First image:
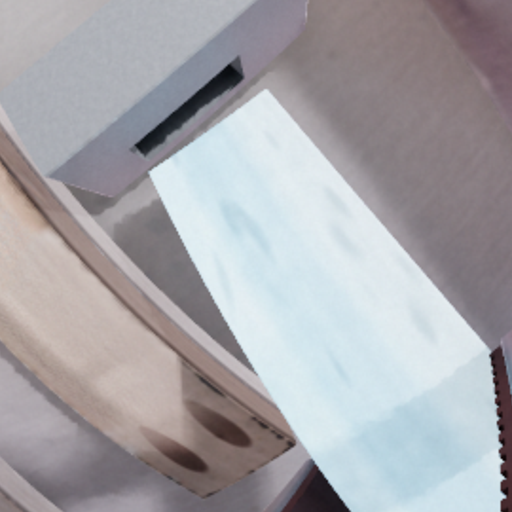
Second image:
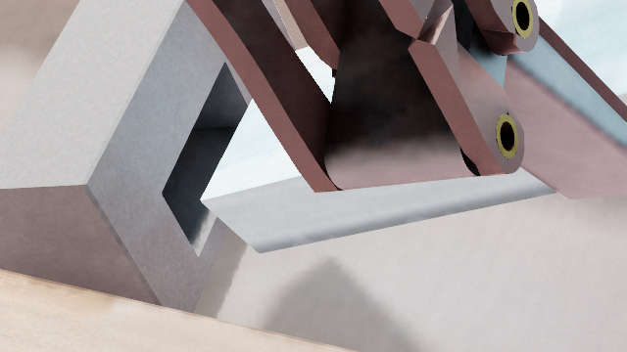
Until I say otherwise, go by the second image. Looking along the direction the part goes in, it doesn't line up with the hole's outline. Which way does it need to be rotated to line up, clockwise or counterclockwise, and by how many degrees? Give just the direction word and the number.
clockwise 4
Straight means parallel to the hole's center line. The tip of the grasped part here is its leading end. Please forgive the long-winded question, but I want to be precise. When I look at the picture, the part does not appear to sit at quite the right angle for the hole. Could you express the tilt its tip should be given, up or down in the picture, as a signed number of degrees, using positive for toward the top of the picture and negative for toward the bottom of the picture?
+8°
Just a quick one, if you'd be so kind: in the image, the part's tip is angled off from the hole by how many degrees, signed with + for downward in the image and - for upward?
+8°
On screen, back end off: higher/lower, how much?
Higher, 8°
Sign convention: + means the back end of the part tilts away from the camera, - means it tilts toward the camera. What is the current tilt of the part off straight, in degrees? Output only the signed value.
-20
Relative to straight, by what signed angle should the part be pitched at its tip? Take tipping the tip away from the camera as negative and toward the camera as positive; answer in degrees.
+20°
